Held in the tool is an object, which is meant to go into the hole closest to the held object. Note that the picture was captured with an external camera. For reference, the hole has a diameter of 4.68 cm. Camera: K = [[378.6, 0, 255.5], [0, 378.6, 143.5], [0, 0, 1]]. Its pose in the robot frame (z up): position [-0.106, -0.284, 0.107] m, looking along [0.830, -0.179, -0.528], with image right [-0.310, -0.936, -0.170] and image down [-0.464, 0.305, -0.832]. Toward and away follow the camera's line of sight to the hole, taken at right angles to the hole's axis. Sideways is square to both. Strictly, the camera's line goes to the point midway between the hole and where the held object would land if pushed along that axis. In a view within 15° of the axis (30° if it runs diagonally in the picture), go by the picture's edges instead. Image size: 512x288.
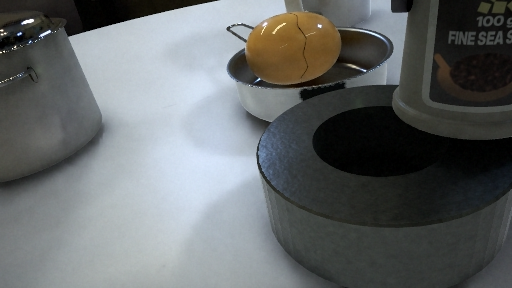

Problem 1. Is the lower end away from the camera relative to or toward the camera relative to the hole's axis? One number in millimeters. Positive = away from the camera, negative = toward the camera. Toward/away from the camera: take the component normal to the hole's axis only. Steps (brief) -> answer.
Lower end at (461, 109), hole at (376, 136)
Gap along the axis ≈ 5.6 mm
Pushed straight in, it lands at (459, 122)
Its miss has a component of 17.2 px away from the camera
Scale that way ≈ 1.45 px/mm
Offset = 17.2 / 1.45 = 11.9 mm
Final answer: 11.9
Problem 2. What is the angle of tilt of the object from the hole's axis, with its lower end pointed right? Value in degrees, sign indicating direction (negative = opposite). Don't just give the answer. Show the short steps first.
Lower end at (461, 109)
30 mm back along its center line: (475, 21)
If it were straight, that would be at (472, 23)
The difference has a component of 3.4 px right
At about 3.69 px/mm, that's 3.4 / 3.69 = 0.9 mm
Its top leans asin(0.9 / 30) = 2° that way, so its lower end points left
Final answer: -2
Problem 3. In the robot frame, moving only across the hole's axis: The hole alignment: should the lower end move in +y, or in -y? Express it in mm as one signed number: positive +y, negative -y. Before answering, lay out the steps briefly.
Move right ≈ -27.1 mm, along [-0.64, -0.77, 0.00]
Move away from the camera ≈ -11.8 mm, along [0.77, -0.64, 0.00]
y: -27.1 × -0.77 + -11.8 × -0.64 = 28.4 mm
Final answer: 28.4
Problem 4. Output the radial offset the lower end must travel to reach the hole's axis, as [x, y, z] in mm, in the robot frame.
[8.1, 28.5, 0.0]
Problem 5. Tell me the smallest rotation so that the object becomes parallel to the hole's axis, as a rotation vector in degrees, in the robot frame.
[-4, -2, 0]
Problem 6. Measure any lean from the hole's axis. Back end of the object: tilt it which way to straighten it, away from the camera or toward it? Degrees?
Toward the camera, 4°
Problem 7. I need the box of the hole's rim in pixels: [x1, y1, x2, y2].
[312, 106, 448, 176]
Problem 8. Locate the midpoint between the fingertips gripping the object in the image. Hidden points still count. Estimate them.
(477, 6)
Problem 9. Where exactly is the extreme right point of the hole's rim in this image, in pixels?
(448, 140)
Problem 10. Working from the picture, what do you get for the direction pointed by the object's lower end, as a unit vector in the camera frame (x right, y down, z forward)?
[0.12, 0.86, 0.49]
